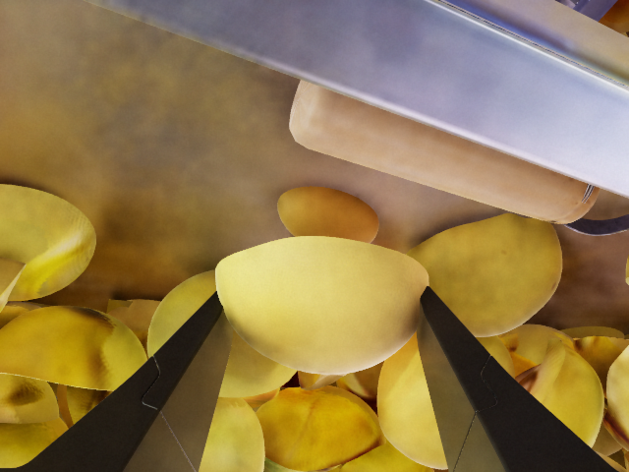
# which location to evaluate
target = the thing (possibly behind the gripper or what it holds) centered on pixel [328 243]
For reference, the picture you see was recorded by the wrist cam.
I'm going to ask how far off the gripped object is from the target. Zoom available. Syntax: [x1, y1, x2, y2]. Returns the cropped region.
[170, 90, 480, 400]
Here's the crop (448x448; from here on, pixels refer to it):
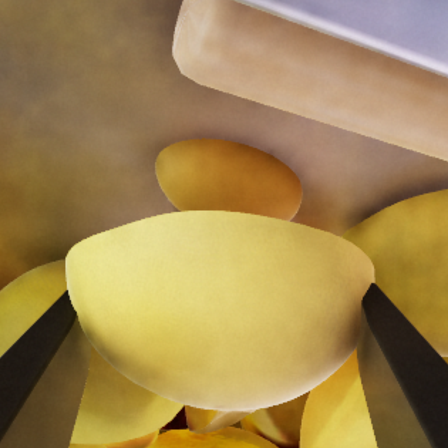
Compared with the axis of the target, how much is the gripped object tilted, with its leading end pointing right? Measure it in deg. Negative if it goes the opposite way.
-1
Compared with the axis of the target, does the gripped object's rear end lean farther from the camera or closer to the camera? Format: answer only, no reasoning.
farther
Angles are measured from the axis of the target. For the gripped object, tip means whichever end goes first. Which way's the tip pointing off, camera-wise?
Toward the camera.
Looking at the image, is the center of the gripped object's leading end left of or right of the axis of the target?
left
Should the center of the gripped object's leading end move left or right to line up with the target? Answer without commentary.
right
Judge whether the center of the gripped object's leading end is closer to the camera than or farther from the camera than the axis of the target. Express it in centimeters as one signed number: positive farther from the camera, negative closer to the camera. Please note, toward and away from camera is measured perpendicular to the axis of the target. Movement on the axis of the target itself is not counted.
-0.81
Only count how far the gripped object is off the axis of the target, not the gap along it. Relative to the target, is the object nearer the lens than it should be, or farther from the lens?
Nearer
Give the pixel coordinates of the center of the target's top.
(229, 221)
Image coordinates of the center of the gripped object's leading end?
(223, 274)
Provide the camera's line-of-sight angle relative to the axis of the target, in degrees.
55°
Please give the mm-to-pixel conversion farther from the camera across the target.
2.3
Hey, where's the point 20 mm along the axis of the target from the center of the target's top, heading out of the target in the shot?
(230, 291)
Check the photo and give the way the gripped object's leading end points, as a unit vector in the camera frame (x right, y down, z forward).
[-0.01, -0.89, 0.45]
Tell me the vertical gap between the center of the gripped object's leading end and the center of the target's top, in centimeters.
2.02 cm
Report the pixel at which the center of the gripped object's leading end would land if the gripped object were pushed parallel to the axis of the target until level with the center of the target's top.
(222, 201)
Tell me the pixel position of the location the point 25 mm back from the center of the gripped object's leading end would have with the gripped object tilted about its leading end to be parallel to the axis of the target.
(223, 381)
